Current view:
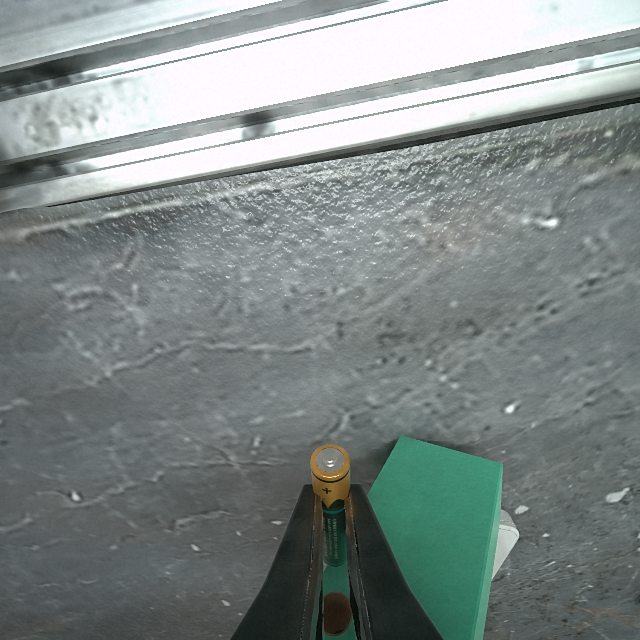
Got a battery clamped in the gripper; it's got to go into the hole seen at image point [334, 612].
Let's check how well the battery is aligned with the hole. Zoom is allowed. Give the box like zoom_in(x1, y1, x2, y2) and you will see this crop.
zoom_in(180, 400, 420, 640)
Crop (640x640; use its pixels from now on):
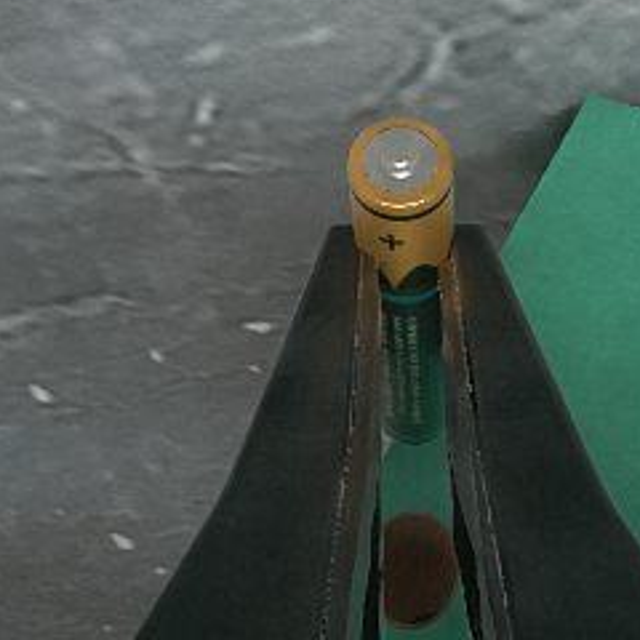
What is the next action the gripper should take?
Swing the battery's tail end 3.8° left and 10.1° away from the camera, pivoting on its leading end. Move the battery 4 mm left and 7 mm toward the camera. Then push it straight in.
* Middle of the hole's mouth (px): (411, 567)
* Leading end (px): (413, 400)
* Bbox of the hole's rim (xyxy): [366, 515, 456, 624]
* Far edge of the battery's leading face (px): (404, 356)
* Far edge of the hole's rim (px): (401, 516)
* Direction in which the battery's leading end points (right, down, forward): [0.05, 0.88, 0.48]
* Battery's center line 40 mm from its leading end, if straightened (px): (361, 134)
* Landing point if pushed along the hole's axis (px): (432, 496)
